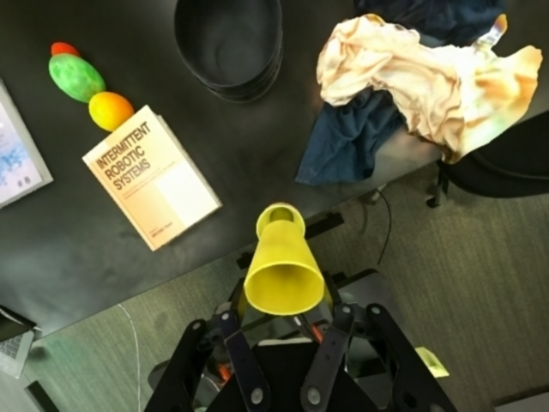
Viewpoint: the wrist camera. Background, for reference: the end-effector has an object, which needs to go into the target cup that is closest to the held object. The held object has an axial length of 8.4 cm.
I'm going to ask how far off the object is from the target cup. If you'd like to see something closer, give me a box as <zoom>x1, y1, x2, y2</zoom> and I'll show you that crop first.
<zoom>220, 180, 340, 300</zoom>
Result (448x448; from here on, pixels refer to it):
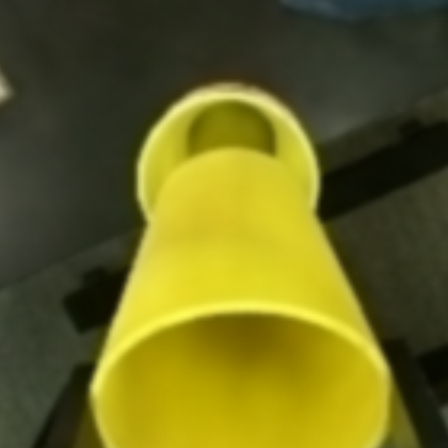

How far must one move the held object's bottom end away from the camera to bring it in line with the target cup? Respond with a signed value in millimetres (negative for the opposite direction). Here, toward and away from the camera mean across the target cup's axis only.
1

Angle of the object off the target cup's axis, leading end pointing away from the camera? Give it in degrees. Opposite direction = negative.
-21

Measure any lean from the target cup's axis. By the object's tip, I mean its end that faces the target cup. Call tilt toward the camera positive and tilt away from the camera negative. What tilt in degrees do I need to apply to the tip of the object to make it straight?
-21°

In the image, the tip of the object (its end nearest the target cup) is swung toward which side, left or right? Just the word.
left

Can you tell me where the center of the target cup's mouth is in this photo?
[227, 183]

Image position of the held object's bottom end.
[231, 208]

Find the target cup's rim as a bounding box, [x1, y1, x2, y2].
[142, 98, 313, 264]

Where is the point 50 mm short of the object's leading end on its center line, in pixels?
[237, 312]

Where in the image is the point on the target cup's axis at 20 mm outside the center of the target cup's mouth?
[225, 196]

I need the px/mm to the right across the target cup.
2.3

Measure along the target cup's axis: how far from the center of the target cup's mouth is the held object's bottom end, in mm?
Can't tell exactly at this size: probably 32 to 61 mm. A closer look would settle it.

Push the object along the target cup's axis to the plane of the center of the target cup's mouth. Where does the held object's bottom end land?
[233, 182]
